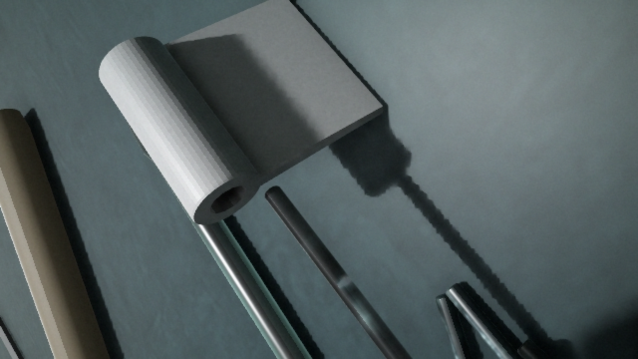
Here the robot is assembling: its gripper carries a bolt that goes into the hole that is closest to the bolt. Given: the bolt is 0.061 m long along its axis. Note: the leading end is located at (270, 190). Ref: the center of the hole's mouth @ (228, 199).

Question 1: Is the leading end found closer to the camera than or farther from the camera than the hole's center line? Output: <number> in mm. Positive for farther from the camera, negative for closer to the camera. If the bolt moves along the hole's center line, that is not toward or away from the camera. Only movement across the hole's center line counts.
2
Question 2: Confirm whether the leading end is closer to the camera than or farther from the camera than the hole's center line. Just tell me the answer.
Farther
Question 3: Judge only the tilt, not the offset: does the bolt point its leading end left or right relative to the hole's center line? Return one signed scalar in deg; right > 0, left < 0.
-0.8
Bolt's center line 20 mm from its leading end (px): (322, 257)
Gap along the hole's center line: 3 mm
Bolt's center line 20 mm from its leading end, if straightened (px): (321, 258)
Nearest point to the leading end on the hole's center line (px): (236, 210)
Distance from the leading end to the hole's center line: 9 mm
